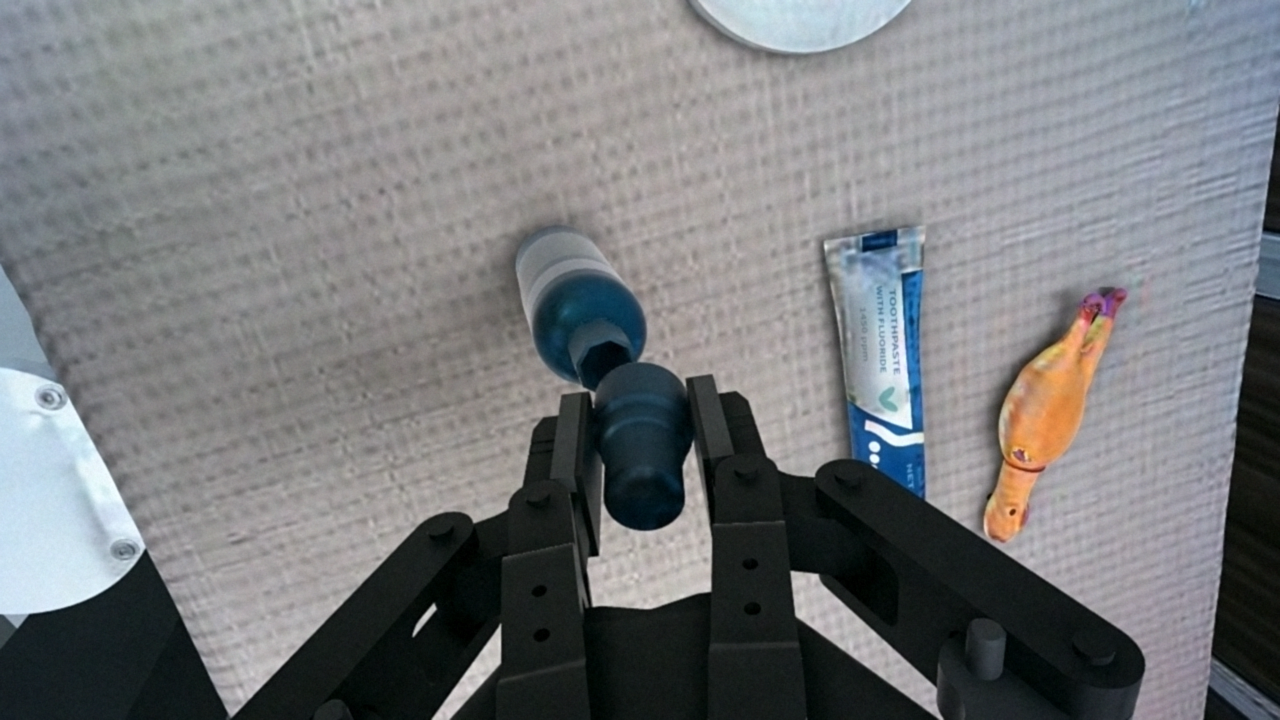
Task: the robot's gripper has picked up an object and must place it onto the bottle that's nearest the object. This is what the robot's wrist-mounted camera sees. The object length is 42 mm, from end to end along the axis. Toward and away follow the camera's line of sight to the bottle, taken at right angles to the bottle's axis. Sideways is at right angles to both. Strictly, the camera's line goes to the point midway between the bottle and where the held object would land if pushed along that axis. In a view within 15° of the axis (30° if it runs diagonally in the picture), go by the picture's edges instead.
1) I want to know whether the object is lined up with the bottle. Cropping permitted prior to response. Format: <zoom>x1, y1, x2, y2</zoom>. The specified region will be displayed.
<zoom>500, 310, 780, 590</zoom>
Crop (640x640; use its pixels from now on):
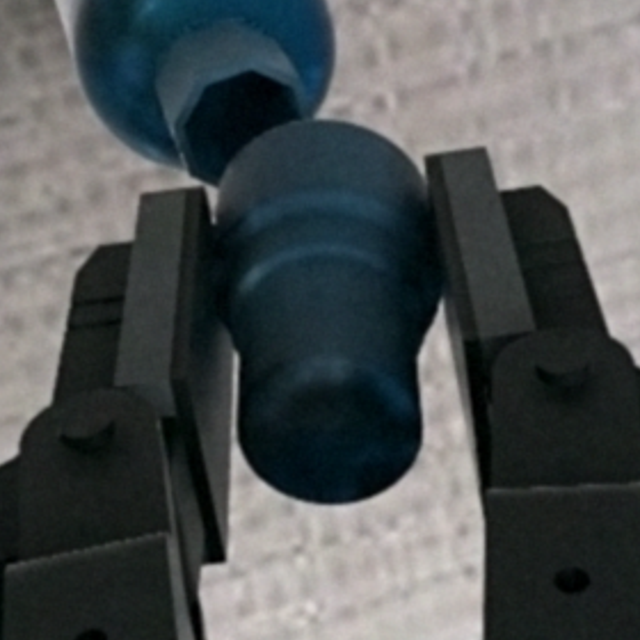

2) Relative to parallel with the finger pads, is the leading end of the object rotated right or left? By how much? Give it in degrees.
0 degrees

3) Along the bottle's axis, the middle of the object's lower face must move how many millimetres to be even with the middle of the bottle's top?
29.1 mm

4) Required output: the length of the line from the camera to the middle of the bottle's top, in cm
22.3 cm

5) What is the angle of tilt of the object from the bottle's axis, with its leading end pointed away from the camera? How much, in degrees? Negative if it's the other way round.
-3

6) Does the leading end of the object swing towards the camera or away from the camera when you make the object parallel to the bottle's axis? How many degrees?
3 degrees away

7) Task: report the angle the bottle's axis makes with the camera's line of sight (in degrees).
23

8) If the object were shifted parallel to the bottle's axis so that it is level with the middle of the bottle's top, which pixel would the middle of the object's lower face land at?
(276, 122)

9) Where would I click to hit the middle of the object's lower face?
(324, 209)

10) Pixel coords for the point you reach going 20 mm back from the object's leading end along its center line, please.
(332, 307)

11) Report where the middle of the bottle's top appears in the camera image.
(245, 128)
